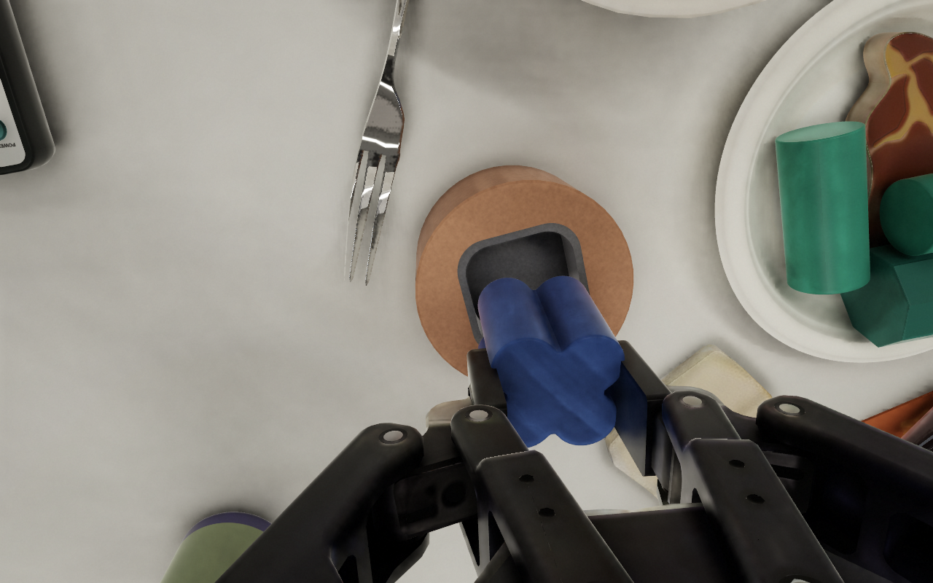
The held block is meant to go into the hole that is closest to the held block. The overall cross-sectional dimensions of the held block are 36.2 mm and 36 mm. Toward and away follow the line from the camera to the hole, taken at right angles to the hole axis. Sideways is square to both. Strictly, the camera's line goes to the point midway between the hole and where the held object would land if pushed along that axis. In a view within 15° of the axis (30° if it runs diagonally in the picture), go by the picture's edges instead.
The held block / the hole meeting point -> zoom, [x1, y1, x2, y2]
[410, 180, 730, 500]
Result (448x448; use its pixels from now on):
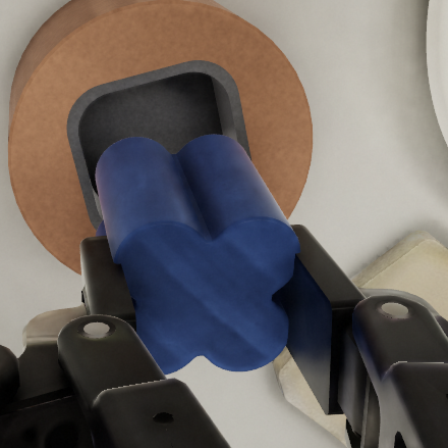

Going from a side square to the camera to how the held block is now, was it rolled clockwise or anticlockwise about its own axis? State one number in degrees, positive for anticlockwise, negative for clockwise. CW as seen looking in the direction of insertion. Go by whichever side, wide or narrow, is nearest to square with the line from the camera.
-20

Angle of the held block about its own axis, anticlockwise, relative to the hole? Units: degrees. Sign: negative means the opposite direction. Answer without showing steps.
-14

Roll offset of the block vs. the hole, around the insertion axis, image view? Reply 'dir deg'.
cw 14

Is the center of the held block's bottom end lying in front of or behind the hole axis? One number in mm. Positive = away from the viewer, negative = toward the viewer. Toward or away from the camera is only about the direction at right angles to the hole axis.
+7.7

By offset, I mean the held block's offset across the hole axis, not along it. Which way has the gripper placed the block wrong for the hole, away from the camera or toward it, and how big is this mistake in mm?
Away from the camera, 7.7 mm.

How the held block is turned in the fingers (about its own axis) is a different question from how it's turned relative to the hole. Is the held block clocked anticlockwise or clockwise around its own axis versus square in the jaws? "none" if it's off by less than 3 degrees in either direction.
none

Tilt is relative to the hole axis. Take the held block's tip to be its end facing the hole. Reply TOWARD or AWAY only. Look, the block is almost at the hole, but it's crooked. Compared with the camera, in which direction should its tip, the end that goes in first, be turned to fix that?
AWAY
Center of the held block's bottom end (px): (170,204)
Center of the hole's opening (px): (162,155)
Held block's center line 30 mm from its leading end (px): (196,275)

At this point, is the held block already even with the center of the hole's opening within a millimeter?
No
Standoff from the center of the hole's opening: 10.6 mm
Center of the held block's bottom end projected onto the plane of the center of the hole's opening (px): (162,188)
